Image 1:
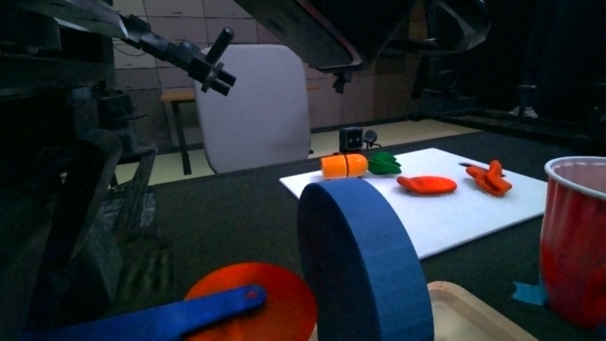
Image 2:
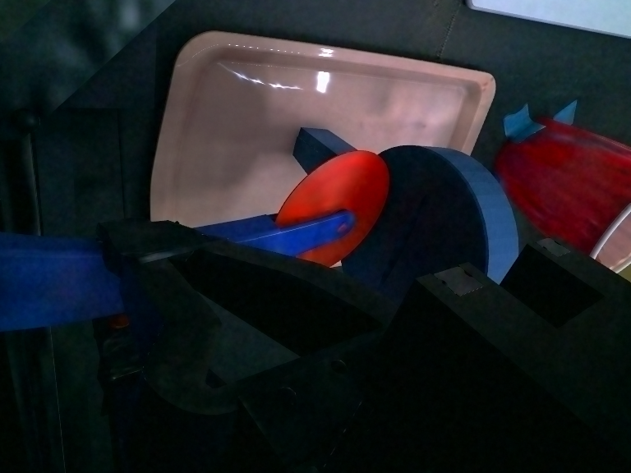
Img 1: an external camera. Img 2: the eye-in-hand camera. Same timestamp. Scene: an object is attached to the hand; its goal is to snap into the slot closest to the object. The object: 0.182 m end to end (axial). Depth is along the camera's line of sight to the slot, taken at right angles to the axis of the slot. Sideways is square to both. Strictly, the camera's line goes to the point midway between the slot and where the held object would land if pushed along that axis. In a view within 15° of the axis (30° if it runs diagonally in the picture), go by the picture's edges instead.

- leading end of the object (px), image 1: (312, 294)
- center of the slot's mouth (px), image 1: (326, 280)
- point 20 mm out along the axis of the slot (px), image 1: (282, 292)
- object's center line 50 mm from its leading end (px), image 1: (203, 314)
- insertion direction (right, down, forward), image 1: [0.95, -0.14, 0.28]
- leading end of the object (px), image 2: (381, 209)
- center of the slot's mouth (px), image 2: (399, 247)
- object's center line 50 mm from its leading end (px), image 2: (292, 223)
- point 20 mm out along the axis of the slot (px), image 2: (364, 250)
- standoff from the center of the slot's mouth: 3.2 mm
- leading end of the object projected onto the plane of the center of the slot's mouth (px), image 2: (386, 209)
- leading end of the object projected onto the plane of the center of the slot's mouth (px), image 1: (319, 292)

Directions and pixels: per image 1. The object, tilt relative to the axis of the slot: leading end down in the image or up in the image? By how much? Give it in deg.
down, 5°

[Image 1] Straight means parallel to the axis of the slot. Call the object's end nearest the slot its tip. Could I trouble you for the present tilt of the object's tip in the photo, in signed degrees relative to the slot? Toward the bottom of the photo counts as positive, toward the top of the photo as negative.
+5°

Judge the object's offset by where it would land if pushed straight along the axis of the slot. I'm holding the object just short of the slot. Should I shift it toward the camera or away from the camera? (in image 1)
I should shift it toward the camera.

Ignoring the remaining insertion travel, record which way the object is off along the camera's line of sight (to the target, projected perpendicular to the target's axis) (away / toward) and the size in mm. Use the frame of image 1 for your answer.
Away, 17.4 mm

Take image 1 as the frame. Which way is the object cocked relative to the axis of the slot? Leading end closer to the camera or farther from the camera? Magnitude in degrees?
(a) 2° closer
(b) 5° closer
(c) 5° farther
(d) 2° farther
c

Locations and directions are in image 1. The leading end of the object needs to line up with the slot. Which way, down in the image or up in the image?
up

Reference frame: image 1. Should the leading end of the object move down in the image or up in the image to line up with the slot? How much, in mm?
up, 4.4 mm

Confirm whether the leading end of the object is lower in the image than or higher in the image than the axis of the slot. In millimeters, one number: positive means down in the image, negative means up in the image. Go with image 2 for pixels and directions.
-16.8

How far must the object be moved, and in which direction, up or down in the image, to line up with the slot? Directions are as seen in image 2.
16.8 mm down
